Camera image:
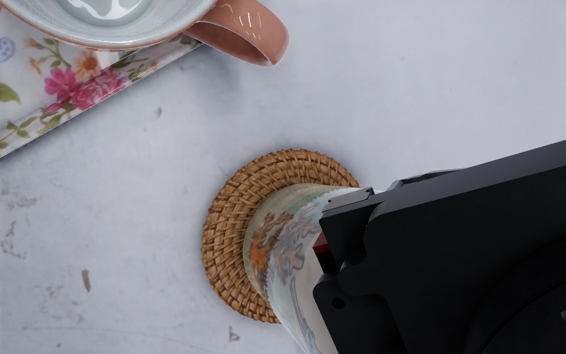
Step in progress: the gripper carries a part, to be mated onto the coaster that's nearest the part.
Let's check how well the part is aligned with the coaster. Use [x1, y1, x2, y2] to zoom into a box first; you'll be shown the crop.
[140, 54, 440, 354]
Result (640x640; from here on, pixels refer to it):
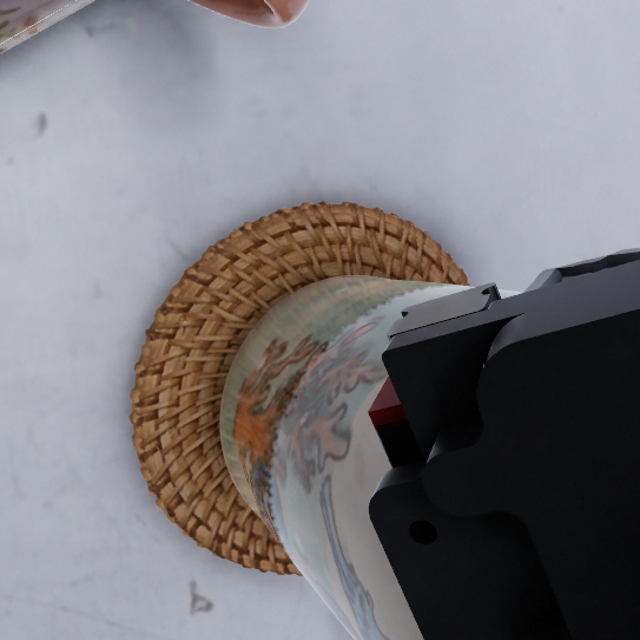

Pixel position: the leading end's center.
(346, 408)

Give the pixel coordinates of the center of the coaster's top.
(326, 401)

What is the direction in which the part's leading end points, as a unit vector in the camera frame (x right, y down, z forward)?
[-0.39, -0.10, 0.91]

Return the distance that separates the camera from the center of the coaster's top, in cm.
28.6 cm

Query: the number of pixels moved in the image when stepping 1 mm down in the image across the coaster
3.4

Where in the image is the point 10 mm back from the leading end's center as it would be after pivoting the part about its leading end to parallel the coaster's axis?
(361, 420)

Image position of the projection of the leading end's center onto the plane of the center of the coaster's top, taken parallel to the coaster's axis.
(342, 405)

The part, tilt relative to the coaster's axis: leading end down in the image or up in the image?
Down

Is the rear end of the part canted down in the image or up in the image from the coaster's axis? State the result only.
Up

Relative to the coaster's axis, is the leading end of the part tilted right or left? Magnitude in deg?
2° left

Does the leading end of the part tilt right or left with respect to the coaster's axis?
Left

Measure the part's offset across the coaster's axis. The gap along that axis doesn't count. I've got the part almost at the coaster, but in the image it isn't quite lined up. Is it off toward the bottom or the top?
bottom

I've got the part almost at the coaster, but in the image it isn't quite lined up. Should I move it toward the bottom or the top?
top

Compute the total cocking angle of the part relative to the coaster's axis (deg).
4
